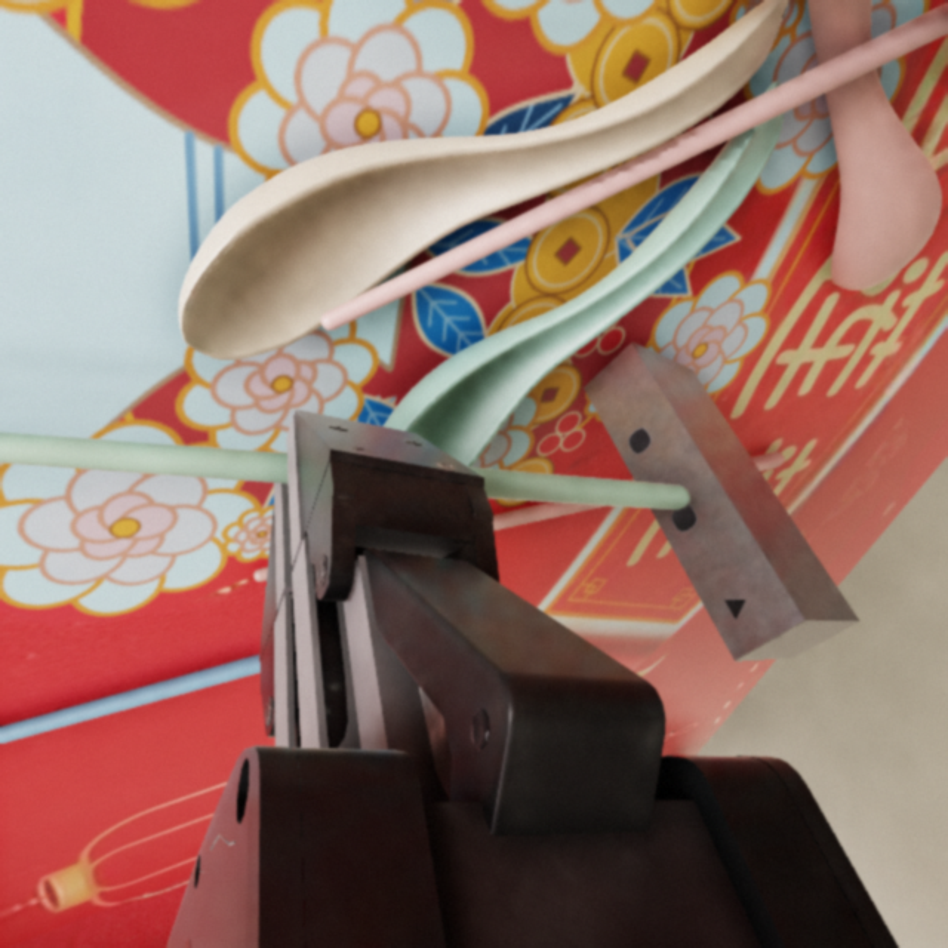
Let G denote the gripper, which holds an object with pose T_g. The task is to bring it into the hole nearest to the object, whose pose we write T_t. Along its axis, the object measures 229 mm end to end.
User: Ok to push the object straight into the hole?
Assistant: No. Swing the object's tail end 6° toward the top of the picture and 13° to the near side, pivoting on its leading end. Move the object 5.4 mm toward the bottom of the picture. Then slide it straight in.
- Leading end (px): (684, 497)
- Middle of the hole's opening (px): (684, 518)
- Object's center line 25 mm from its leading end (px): (613, 492)
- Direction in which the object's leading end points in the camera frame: [0.86, 0.07, 0.50]
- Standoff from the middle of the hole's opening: 2.6 mm
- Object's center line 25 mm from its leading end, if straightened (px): (632, 485)
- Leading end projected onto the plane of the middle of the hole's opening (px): (689, 499)
